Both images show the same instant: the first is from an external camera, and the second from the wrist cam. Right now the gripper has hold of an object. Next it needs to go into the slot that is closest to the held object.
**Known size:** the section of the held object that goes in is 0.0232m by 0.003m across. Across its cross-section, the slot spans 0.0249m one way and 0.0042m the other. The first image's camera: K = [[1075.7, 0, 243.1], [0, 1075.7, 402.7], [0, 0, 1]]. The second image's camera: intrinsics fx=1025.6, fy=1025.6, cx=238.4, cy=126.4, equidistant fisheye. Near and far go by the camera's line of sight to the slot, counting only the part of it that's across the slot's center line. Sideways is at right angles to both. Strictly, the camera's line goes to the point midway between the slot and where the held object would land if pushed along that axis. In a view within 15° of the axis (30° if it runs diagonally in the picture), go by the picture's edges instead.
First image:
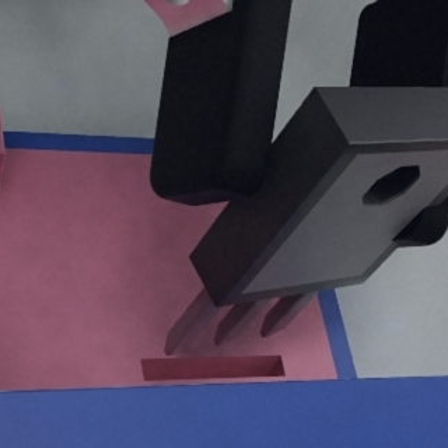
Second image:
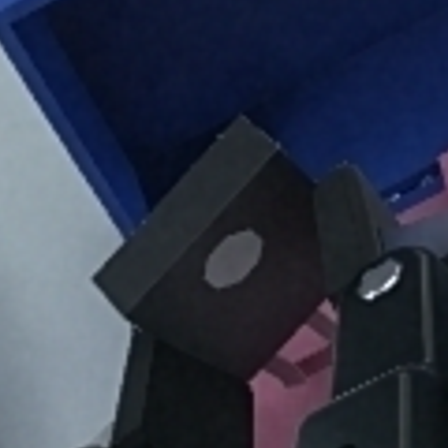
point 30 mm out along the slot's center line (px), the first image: [273, 270]
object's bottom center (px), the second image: [342, 339]
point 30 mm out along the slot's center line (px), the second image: [296, 260]
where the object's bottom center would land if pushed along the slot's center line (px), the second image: [349, 353]
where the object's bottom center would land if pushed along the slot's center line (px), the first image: [208, 359]
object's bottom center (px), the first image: [217, 343]
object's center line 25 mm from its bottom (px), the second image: [278, 290]
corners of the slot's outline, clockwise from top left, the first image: [140, 358], [281, 354], [286, 376], [144, 381]
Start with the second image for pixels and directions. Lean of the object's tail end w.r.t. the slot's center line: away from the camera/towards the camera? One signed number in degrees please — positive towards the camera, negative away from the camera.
5
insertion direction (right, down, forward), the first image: [-0.30, 0.43, 0.85]
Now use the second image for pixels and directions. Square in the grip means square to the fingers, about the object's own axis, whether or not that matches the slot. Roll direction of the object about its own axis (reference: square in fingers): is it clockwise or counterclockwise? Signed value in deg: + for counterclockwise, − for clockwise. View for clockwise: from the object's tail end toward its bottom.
18
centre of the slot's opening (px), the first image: [214, 367]
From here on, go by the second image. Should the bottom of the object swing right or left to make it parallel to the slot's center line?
left
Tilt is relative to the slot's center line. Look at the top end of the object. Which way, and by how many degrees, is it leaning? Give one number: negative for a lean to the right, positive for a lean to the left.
+12°
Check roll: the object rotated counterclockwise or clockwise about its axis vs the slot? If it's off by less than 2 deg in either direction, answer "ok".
counterclockwise
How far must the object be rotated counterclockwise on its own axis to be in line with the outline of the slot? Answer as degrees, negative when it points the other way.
-16
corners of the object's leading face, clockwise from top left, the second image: [381, 290], [388, 296], [302, 388], [296, 382]
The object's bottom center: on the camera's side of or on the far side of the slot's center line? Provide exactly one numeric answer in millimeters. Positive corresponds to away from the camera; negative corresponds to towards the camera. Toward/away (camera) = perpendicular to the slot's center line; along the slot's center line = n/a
-1.6
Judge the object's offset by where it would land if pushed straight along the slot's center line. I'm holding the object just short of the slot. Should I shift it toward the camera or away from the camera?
I should shift it away from the camera.
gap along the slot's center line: 5.4 mm
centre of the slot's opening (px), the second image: [341, 349]
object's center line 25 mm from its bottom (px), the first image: [296, 251]
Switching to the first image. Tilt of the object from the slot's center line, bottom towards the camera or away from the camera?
towards
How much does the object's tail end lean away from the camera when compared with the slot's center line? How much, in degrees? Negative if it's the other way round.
11
